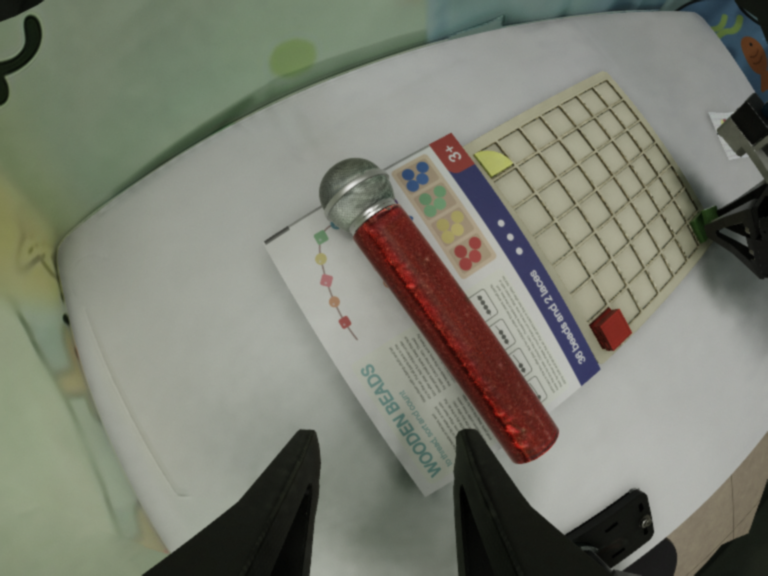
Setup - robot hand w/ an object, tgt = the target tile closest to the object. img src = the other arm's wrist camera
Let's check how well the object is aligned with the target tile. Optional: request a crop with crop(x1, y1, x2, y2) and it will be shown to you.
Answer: crop(660, 180, 760, 280)
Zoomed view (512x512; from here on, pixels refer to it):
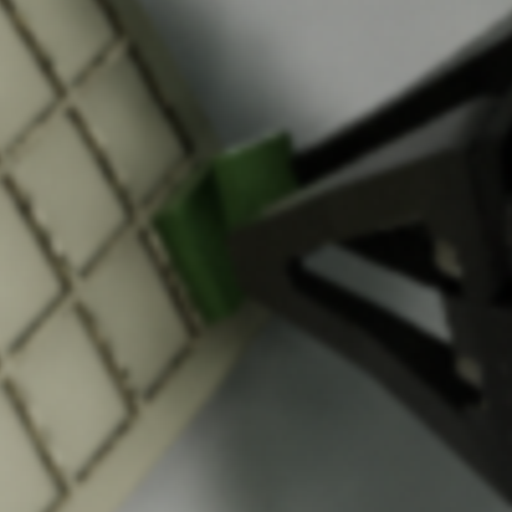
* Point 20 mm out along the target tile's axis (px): (295, 209)
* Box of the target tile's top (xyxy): [174, 151, 279, 318]
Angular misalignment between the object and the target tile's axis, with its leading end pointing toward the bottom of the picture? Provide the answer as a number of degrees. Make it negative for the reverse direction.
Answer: -9
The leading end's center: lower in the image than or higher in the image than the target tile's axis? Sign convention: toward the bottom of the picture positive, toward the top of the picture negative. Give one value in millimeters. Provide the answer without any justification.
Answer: -3.2
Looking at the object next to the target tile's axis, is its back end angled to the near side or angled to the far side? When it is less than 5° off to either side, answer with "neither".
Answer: neither
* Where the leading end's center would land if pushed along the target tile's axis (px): (224, 218)
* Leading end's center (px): (256, 206)
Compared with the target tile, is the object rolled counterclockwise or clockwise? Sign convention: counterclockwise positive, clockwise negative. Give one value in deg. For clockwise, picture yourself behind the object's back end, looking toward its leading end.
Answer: -17
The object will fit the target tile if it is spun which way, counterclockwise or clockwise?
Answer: counterclockwise
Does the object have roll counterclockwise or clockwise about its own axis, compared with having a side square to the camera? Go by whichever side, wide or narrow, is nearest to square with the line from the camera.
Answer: Counterclockwise
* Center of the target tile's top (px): (228, 233)
